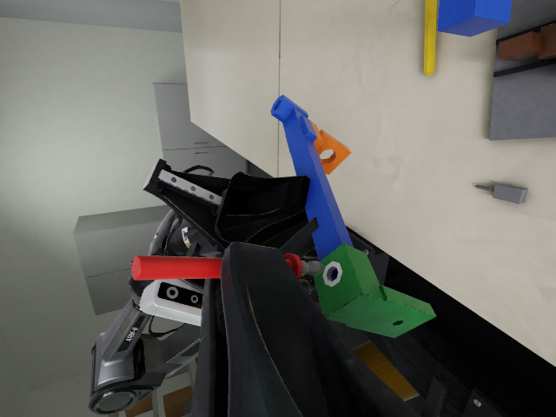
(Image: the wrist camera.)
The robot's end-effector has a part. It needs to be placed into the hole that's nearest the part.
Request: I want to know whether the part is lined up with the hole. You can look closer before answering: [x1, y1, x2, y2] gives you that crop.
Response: [270, 220, 370, 320]
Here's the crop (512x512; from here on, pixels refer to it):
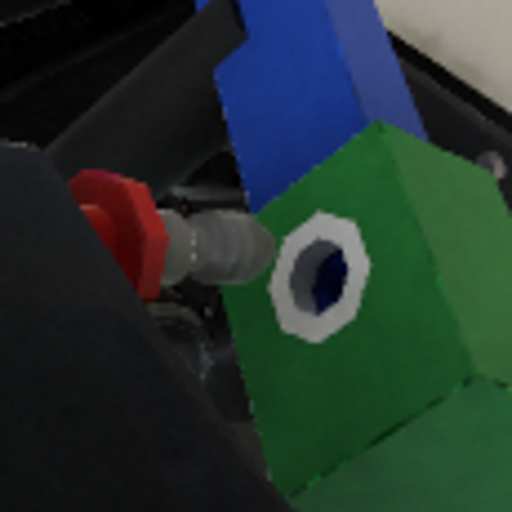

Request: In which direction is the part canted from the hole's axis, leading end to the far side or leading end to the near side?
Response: far side

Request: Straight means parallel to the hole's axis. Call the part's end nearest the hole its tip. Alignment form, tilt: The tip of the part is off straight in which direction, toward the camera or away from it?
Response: The tip is off straight by 11° away from the camera.

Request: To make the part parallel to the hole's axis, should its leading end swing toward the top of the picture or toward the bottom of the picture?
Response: down

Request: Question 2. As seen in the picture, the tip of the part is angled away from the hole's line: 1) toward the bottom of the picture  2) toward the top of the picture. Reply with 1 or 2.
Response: 2
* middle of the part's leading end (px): (263, 248)
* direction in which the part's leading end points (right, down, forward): [0.72, 0.14, 0.68]
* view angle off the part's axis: 38 degrees
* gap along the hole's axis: 7 mm
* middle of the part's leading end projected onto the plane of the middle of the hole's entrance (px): (320, 269)
